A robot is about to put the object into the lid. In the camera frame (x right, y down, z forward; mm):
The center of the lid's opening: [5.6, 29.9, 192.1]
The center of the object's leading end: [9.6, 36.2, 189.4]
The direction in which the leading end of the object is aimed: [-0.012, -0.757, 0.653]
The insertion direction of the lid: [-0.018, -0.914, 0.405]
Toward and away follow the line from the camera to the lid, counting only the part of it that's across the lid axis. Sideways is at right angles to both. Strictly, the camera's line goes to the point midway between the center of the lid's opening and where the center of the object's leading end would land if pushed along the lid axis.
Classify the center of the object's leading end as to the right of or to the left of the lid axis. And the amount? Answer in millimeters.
right, 4 mm
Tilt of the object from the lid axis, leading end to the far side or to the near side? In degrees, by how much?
far side, 17°
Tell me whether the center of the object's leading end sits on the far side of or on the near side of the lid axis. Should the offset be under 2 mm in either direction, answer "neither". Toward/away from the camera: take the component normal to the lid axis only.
neither
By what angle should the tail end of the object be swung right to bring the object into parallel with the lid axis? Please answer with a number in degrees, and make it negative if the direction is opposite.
0
